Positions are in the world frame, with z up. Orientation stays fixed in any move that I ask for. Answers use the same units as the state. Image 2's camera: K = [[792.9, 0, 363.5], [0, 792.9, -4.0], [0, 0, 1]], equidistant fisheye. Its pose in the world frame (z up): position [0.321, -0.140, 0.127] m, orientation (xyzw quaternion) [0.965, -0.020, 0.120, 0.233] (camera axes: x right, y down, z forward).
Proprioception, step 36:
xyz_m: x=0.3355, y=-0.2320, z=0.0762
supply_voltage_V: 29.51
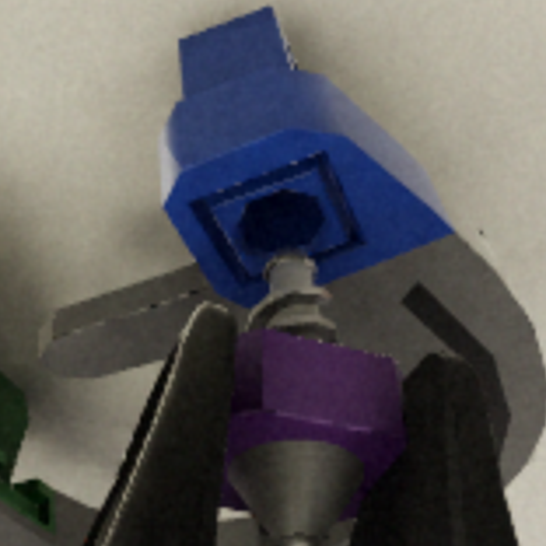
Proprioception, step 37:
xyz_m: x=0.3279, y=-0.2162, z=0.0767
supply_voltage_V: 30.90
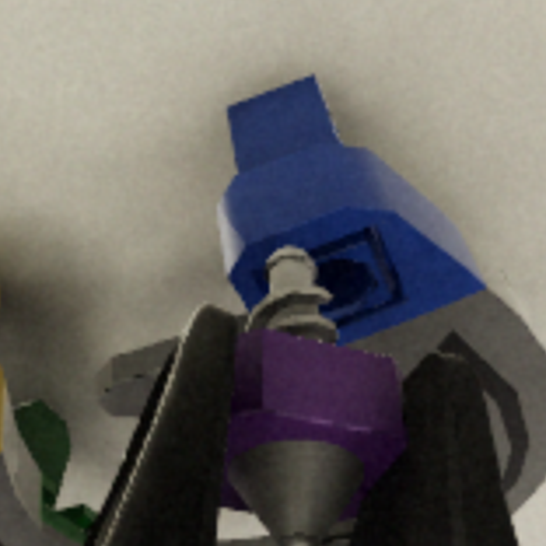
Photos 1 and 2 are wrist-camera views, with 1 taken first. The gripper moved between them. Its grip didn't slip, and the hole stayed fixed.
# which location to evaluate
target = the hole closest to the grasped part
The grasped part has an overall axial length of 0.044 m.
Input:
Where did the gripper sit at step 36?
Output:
x=0.3355, y=-0.2320, z=0.0762

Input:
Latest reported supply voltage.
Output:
30.90 V

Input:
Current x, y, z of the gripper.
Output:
x=0.3279, y=-0.2162, z=0.0767
